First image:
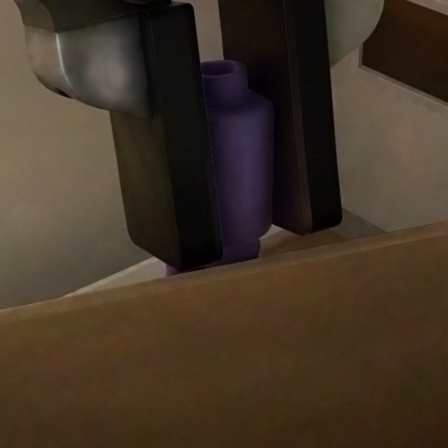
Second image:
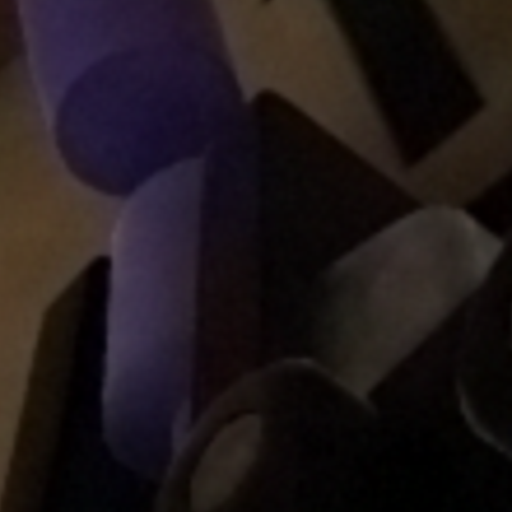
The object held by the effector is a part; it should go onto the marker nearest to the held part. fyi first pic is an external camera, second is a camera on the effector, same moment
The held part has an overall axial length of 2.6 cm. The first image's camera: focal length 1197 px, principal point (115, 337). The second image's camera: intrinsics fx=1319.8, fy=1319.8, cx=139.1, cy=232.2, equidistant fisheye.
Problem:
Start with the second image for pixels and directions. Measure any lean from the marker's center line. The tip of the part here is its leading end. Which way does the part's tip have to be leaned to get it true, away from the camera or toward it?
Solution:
Toward
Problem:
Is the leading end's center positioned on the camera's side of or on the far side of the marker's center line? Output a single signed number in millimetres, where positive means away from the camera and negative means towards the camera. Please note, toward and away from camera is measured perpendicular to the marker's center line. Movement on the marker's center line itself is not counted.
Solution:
7
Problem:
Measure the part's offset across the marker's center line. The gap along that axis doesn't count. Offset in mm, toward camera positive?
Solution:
-7 mm
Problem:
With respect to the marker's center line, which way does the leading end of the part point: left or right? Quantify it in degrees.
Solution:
6° right
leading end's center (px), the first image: (222, 227)
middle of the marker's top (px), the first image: (214, 242)
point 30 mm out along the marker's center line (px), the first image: (220, 77)
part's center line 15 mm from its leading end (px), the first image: (218, 138)
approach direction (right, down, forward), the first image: [0.02, 0.79, 0.61]
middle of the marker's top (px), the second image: (150, 124)
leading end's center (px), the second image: (214, 235)
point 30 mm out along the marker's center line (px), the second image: (229, 409)
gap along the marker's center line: 7 mm
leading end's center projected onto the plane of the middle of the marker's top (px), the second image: (196, 177)
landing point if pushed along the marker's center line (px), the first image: (220, 265)
